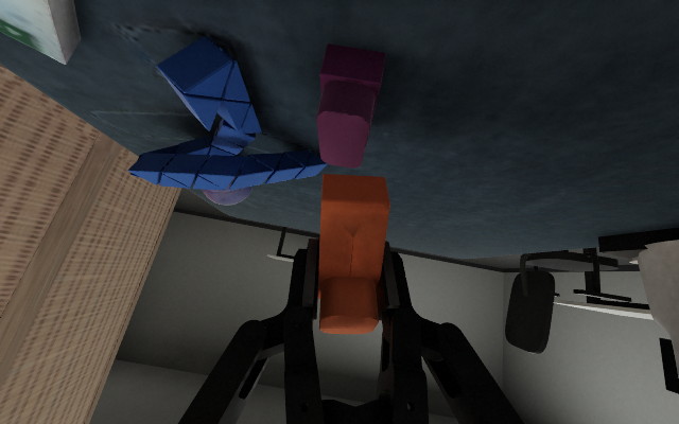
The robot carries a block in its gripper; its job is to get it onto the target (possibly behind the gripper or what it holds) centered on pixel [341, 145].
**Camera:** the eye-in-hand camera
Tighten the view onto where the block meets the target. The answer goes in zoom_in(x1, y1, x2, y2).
zoom_in(220, 40, 530, 350)
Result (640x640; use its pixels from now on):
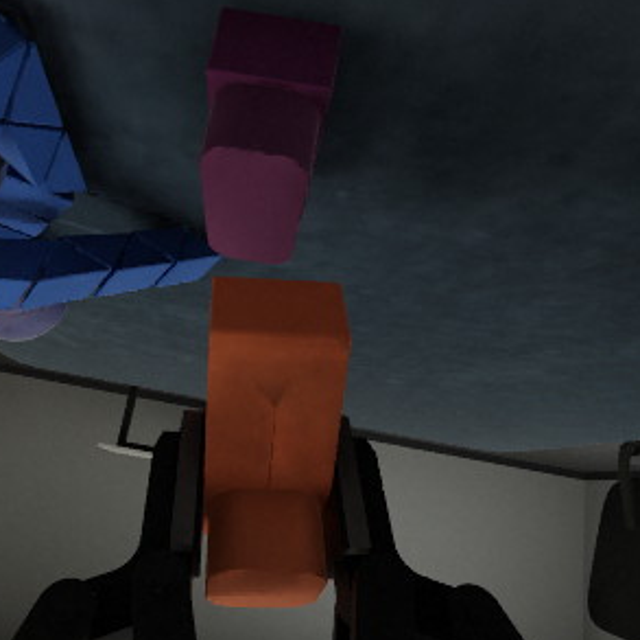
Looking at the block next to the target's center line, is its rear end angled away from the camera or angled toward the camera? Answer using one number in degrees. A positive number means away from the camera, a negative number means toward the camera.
-27
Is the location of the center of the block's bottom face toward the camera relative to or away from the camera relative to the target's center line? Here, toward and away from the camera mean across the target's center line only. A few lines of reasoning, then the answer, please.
Leading end at [264, 363], target at [251, 217]
Gap along the axis ≈ 41.0 mm
Pushed straight on, it lands at [286, 234]
Its miss has a component of 10.5 px away from the camera
Scale that way ≈ 1.66 px/mm
Offset = 10.5 / 1.66 = 6.3 mm
Final answer: Away
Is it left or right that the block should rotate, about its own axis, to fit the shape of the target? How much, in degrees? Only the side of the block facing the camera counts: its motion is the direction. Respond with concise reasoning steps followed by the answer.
Across its leading end, its midline runs from [209, 361] to [318, 366]
Matched to the target, that would run from [209, 361] to [318, 366]
So it's rolled about 0°
Final answer: 0°
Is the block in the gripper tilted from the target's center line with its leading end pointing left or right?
Left
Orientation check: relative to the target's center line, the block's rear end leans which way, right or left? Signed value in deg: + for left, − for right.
-8
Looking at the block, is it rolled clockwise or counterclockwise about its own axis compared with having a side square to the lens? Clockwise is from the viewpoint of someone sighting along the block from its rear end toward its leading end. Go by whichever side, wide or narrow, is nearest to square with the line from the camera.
Clockwise
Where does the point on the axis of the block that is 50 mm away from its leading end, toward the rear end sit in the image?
[270, 538]
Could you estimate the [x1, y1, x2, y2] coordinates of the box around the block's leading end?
[208, 274, 342, 427]
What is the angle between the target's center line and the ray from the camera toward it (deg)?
61°
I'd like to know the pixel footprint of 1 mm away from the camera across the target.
1.7
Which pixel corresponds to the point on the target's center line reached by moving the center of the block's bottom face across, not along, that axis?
[225, 351]
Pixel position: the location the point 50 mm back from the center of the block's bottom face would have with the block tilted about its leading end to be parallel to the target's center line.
[233, 548]
